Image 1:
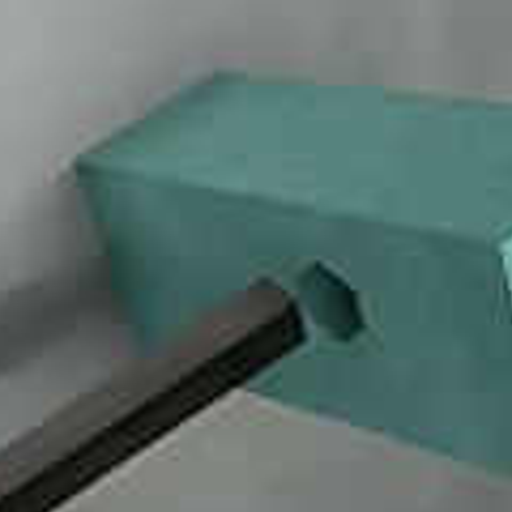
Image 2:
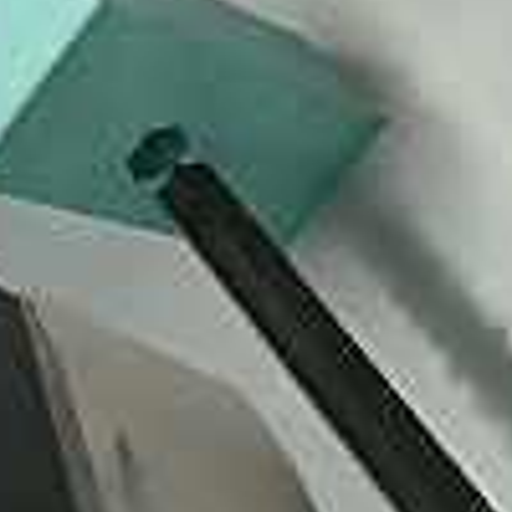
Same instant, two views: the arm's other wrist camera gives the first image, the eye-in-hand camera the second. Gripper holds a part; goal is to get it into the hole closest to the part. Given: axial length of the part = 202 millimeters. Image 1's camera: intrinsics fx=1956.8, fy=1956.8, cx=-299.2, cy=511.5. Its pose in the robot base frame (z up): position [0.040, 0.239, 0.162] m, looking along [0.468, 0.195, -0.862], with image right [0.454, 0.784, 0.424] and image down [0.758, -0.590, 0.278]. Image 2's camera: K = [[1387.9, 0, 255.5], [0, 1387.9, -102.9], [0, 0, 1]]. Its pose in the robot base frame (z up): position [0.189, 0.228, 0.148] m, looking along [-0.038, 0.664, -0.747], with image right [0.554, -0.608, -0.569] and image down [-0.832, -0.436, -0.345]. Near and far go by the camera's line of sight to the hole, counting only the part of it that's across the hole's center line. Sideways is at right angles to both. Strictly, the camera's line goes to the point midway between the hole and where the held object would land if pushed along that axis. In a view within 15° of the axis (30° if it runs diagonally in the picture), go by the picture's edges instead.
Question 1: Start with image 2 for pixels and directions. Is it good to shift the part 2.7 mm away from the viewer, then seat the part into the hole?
No. That move goes the wrong way. Move the part 2.7 mm toward the viewer. Then slide it straight in.
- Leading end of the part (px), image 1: x=276, y=313
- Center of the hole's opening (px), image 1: x=330, y=303
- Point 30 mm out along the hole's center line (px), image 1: x=105, y=451
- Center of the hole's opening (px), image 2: x=158, y=153
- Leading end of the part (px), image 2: x=184, y=186
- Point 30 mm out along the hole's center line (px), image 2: x=289, y=316
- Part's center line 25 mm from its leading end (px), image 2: x=294, y=324
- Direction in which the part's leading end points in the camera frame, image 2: [-0.55, -0.50, 0.67]
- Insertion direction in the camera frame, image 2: [-0.55, -0.51, 0.66]
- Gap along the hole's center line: 4.8 mm
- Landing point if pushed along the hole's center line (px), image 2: x=165, y=163
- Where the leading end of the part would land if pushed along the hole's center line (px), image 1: x=311, y=290
